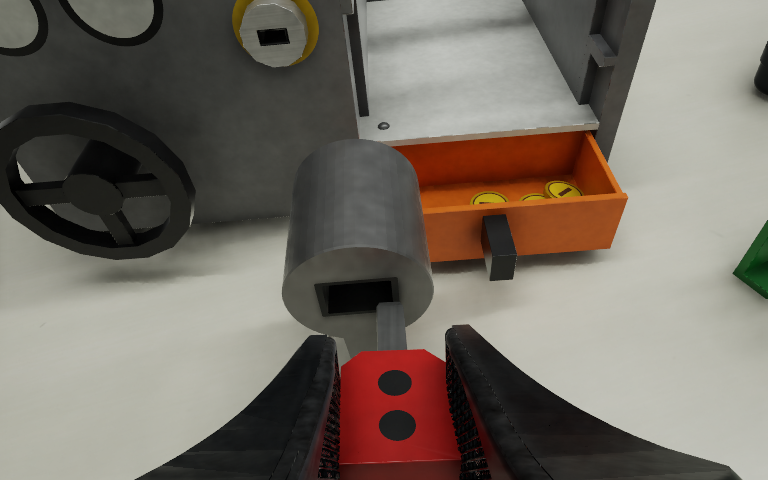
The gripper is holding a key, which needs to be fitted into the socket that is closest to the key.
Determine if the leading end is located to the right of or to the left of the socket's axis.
right

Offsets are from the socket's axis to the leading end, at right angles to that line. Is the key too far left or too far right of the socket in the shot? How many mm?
Right, 9 mm

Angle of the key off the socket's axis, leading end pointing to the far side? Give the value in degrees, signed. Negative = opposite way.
15

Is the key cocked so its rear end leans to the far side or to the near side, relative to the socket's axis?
near side

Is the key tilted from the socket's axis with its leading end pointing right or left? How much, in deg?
right, 1°

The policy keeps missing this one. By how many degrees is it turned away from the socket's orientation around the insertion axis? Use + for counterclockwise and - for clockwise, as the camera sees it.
-3°

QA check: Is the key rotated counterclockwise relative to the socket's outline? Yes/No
No

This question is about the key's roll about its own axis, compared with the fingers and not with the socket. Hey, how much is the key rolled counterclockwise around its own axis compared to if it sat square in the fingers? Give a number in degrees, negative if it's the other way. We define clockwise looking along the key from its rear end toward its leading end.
-2

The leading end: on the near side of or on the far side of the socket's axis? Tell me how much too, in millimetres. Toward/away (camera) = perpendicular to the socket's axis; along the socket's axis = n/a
far side, 2 mm

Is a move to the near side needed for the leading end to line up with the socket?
yes
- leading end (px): [389, 303]
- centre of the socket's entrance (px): [358, 297]
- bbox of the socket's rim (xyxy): [321, 280, 393, 313]
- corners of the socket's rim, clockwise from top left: [321, 286], [390, 280], [393, 308], [328, 313]
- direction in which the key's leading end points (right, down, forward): [-0.03, -0.53, 0.85]
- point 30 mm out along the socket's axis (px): [360, 389]
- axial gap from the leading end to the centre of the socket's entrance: 2 mm
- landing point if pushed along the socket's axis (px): [389, 299]
